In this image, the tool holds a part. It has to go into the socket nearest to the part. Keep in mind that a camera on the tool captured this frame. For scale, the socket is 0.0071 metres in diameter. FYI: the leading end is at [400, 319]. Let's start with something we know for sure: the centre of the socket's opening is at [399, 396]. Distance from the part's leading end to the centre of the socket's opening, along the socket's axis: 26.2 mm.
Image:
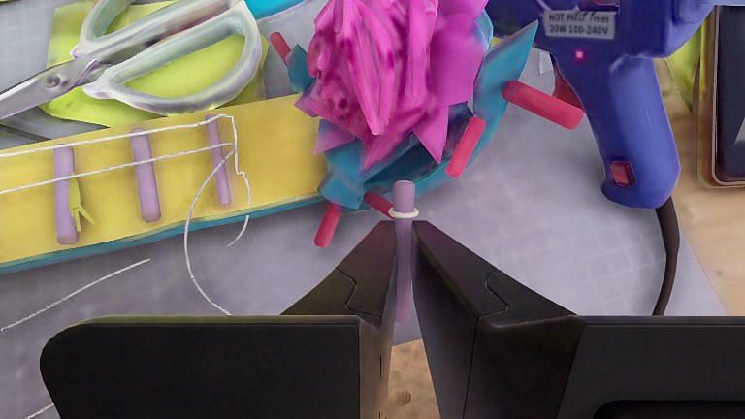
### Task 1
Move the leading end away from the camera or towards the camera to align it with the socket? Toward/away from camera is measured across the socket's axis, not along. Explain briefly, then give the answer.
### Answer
Leading end at [400, 319], socket at [399, 396]
Gap along the axis ≈ 26.2 mm
Pushed straight in, it lands at [399, 392]
Its miss has a component of 4.3 px away from the camera
Scale that way ≈ 2.48 px/mm
Offset = 4.3 / 2.48 = 1.7 mm
Answer: towards
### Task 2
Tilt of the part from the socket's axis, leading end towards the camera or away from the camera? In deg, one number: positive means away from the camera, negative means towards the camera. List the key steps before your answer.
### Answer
If it were straight, the part would be seen about 56° from end-on
It's seen about 58° from end-on
Its back end leans 58 - 56 = 2° away from the camera, so its leading end points towards the camera
Answer: -2
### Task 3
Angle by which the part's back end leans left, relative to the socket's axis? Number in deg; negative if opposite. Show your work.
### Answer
Leading end at [400, 319]
30 mm back along its center line: [403, 219]
If it were straight, that would be at [401, 220]
The difference has a component of 1.6 px right
At about 3.82 px/mm, that's 1.6 / 3.82 = 0.4 mm
Its back end leans asin(0.4 / 30) = 1° that way, so its leading end points left
Answer: -1
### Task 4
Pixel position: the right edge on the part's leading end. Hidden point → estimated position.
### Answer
[410, 319]
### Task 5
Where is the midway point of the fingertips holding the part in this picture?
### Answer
[399, 239]
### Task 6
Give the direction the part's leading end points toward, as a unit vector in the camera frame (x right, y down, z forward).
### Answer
[0.00, 0.96, 0.29]
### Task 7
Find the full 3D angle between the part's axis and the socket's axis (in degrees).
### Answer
2°
